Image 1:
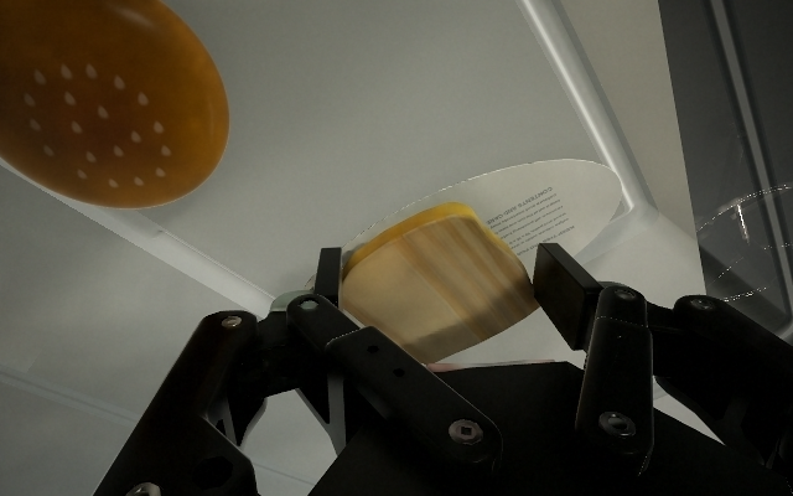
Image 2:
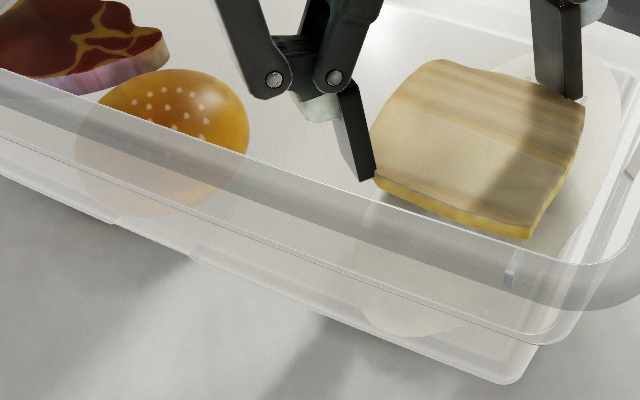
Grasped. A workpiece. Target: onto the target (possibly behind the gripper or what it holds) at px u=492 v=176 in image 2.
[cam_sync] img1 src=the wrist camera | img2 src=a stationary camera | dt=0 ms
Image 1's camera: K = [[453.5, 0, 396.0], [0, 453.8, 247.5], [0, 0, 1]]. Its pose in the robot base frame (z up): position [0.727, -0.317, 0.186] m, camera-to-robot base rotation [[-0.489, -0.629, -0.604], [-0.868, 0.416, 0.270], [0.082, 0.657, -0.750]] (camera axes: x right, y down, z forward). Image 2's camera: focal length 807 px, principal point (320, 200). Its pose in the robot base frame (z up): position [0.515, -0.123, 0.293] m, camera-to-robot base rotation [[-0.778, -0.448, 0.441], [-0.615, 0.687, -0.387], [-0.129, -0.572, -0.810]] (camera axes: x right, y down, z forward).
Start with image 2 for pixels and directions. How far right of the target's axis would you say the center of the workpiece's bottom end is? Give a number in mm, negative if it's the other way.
-8.1

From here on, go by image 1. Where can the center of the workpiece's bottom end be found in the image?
(436, 284)

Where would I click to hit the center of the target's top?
(446, 265)

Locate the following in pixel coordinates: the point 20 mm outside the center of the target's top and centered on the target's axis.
(454, 301)

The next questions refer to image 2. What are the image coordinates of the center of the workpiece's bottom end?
(471, 147)

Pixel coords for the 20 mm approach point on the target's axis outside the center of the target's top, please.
(495, 141)

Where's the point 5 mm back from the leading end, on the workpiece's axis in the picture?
(471, 138)

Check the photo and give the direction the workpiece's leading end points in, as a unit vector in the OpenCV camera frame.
[0.13, 0.57, 0.81]

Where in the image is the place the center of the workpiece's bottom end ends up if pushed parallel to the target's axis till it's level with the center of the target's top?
(470, 173)

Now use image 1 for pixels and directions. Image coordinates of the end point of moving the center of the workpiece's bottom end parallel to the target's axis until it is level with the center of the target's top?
(431, 257)
